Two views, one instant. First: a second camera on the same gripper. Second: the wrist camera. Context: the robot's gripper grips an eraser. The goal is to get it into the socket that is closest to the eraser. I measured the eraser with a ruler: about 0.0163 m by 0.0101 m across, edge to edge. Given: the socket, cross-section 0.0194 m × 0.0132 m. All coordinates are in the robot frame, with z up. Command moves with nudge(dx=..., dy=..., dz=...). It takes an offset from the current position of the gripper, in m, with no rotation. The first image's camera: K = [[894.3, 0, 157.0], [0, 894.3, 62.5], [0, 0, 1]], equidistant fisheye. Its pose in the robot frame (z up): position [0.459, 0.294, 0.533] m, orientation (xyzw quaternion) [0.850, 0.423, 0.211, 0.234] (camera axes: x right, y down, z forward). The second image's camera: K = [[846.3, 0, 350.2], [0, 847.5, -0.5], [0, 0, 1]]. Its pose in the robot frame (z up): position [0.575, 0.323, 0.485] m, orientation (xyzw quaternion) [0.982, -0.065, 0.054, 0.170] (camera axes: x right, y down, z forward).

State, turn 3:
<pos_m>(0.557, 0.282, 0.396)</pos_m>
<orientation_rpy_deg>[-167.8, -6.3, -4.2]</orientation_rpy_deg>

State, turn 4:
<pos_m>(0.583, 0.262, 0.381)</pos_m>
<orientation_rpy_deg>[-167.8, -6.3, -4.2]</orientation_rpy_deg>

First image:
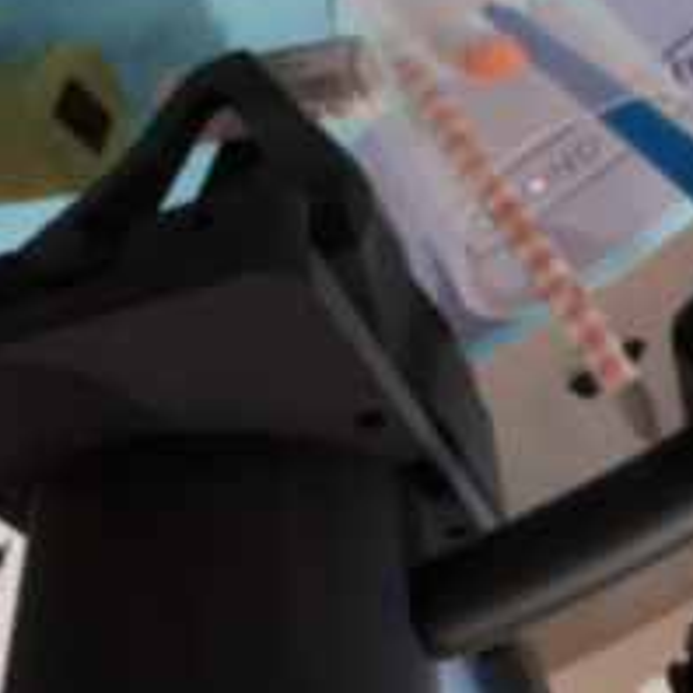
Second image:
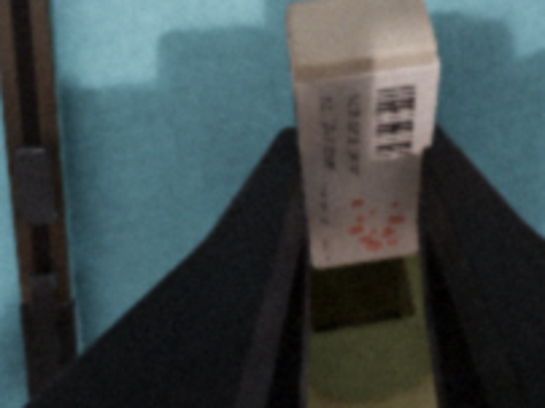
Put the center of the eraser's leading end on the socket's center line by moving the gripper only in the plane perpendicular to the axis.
nudge(dx=-0.001, dy=0.001, dz=-0.003)

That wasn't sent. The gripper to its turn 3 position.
nudge(dx=-0.026, dy=0.020, dz=0.015)

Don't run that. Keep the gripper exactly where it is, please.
nudge(dx=0.000, dy=0.000, dz=0.000)
